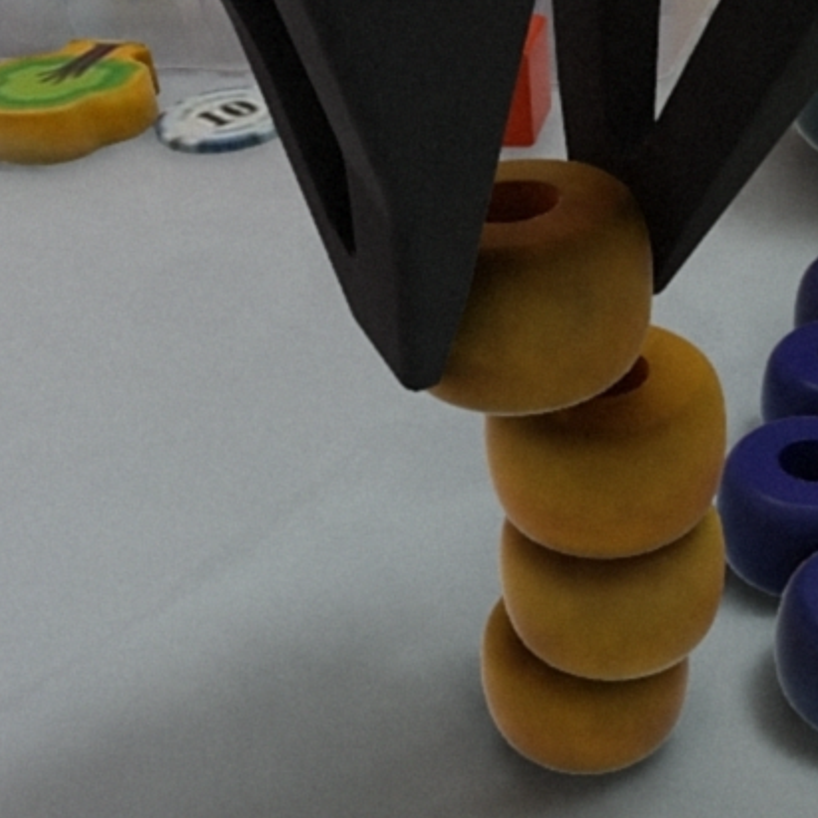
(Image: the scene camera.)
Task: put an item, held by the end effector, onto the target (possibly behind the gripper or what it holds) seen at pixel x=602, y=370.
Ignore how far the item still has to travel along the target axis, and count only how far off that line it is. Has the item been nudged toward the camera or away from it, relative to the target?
Toward it
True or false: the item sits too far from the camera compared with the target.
False
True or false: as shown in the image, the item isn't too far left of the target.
False
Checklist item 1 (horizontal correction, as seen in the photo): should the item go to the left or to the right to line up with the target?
Right
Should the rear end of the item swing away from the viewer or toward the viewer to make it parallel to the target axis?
toward
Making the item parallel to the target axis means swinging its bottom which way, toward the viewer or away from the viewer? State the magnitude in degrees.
away, 3.0 degrees
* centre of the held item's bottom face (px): (524, 360)
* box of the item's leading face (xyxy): [410, 306, 641, 423]
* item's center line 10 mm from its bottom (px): (516, 277)
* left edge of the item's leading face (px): (409, 370)
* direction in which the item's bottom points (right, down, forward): [0.10, 0.77, 0.63]
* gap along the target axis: 3.7 mm
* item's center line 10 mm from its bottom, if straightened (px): (518, 279)
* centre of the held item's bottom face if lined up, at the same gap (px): (601, 342)
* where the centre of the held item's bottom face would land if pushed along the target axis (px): (527, 388)
